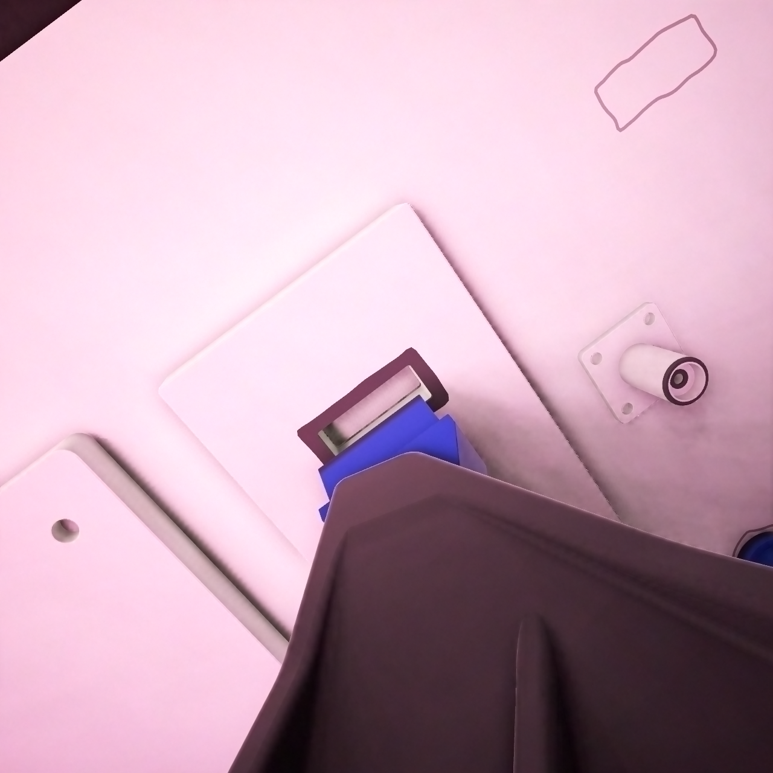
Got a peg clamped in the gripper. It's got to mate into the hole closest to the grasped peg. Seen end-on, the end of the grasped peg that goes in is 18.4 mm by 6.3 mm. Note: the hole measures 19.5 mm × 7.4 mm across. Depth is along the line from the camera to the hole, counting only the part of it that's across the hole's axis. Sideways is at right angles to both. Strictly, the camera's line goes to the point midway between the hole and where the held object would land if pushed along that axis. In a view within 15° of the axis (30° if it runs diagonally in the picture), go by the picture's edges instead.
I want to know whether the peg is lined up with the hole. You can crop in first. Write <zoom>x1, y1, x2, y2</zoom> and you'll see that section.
<zoom>260, 330, 470, 540</zoom>
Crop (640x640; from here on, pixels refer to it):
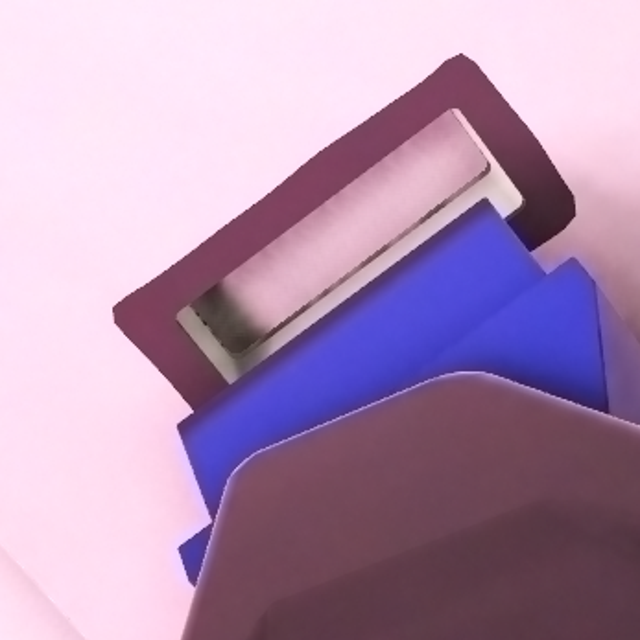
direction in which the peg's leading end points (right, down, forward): [-0.29, -0.43, 0.86]

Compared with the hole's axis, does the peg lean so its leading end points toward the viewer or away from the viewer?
toward

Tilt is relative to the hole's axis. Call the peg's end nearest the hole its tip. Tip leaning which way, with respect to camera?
Toward the camera.

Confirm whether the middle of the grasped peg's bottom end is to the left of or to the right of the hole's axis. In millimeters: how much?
2 mm left

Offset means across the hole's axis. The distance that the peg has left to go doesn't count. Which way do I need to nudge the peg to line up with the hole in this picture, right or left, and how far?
Right, 2 mm

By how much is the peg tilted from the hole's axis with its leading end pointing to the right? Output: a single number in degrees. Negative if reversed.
-1

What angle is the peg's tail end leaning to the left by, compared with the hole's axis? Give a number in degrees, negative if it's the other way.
-1

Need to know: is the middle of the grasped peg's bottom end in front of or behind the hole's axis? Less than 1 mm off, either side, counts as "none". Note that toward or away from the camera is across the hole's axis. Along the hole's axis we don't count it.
none
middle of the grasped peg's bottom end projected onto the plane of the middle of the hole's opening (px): (325, 274)
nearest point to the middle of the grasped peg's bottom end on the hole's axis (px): (395, 336)

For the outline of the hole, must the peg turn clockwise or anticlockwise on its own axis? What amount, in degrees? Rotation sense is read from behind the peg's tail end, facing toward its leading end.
0°
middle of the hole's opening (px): (352, 260)
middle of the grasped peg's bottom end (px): (364, 352)
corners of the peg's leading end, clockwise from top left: (174, 425), (485, 195), (549, 282), (248, 503)
